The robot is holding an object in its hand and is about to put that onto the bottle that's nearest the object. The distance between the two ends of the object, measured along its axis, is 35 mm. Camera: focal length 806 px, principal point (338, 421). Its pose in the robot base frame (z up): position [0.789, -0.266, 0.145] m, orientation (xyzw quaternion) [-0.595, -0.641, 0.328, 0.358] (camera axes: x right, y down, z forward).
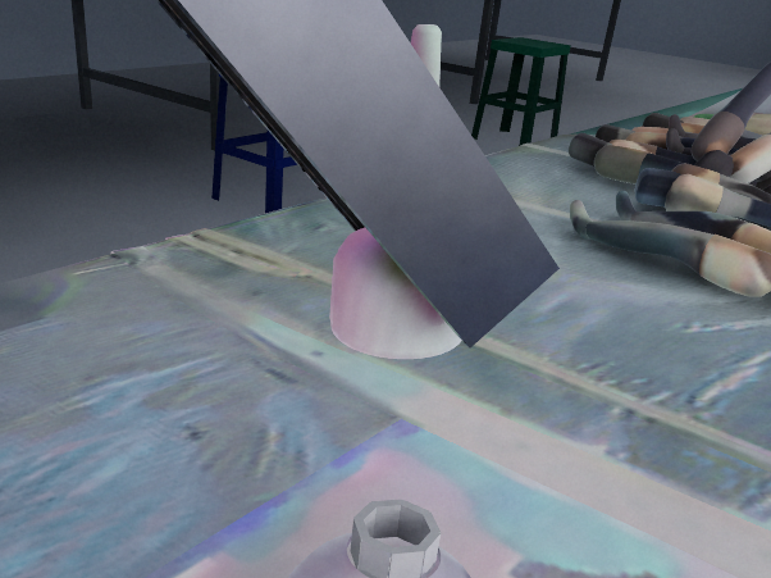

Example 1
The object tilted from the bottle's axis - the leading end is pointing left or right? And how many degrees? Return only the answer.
1 deg right
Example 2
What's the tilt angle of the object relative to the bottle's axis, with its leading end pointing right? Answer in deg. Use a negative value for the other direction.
1
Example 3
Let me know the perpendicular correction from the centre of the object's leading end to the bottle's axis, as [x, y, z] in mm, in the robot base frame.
[-0.7, 3.4, 0.0]
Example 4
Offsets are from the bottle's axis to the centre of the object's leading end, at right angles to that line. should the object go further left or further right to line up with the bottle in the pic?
further right
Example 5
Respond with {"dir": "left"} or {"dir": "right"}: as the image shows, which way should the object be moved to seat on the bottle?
{"dir": "right"}
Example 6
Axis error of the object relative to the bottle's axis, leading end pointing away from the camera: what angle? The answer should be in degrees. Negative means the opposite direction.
6
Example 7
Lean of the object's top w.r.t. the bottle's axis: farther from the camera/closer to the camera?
Closer
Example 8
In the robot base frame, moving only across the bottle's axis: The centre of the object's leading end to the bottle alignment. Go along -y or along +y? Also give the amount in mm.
3 mm +y
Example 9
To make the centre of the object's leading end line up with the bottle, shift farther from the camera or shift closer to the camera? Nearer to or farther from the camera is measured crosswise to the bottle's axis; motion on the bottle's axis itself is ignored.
Farther
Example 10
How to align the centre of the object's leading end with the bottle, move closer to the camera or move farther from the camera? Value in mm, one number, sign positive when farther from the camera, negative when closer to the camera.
1
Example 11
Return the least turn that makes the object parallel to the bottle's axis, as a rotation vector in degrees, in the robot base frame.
[-1, -6, 0]
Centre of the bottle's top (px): (396, 525)
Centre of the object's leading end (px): (396, 331)
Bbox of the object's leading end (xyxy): [329, 298, 463, 369]
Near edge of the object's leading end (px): (391, 368)
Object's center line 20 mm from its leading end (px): (412, 173)
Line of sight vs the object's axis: 59 deg
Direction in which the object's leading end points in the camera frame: [-0.04, 0.79, 0.62]
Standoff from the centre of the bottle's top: 31 mm
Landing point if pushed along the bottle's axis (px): (373, 526)
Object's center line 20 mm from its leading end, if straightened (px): (416, 168)
